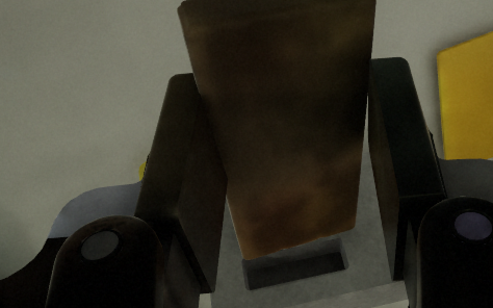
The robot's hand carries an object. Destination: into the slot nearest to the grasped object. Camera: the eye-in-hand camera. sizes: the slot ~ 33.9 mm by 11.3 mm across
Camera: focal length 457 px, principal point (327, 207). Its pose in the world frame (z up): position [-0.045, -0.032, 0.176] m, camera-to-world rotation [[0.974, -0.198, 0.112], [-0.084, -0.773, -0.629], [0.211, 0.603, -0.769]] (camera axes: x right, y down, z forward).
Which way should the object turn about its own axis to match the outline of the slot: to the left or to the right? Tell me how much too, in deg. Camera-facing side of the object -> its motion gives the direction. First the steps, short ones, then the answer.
Across its leading end, its midline runs from (240, 248) to (350, 216)
Matched to the slot, that would run from (238, 243) to (352, 221)
So it's rolled about 7° to the right
Final answer: Left, 7 degrees
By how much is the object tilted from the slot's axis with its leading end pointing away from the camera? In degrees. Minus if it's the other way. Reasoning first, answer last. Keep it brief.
If it were straight, the object would be seen about 25° from end-on
It's seen about 35° from end-on
Its tail end leans 35 - 25 = 10° further from the camera, so its leading end points nearer to the camera
Final answer: -10
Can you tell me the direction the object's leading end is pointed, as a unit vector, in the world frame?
[-0.04, -0.97, -0.23]
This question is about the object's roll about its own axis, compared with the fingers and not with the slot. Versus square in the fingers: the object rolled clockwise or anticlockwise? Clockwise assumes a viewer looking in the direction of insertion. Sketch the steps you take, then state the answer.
Across its leading end, its midline runs from (240, 248) to (350, 216)
Square in the fingers, that would run from (238, 235) to (353, 229)
So it's rolled about 17° anticlockwise
Final answer: Anticlockwise
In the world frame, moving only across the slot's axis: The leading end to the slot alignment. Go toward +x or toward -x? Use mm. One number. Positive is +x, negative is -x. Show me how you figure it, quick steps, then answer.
Move to the right ≈ -1.7 mm, along [1.00, -0.03, 0.06]
Move further from the camera ≈ -0.4 mm, along [0.07, 0.40, -0.91]
x: -1.7 × 1.0 + -0.4 × 0.07 = -1.7 mm
Final answer: -1.7
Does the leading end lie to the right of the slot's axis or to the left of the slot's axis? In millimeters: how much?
Right, 1.7 mm
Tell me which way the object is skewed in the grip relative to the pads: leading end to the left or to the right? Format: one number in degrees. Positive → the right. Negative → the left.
-3
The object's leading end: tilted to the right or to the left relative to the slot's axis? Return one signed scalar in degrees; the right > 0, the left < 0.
-2
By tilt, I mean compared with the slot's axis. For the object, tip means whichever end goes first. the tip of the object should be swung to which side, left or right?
right
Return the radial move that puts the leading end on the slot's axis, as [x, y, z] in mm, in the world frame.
[-1.7, -0.1, 0.2]
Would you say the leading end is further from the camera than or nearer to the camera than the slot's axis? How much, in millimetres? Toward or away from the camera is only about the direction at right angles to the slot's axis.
Further, 0.4 mm
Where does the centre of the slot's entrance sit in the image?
(295, 263)
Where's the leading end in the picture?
(296, 232)
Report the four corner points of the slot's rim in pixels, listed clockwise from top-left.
(240, 258), (341, 237), (349, 268), (246, 291)
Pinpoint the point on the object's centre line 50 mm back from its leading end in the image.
(284, 85)
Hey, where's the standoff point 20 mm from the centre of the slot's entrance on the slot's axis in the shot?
(291, 238)
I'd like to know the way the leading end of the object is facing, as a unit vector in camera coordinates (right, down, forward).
[-0.01, 0.62, 0.79]
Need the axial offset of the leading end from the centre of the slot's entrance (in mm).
23.1 mm
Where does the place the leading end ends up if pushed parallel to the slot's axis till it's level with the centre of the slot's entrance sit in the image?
(300, 261)
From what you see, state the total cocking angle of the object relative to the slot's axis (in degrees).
10 degrees
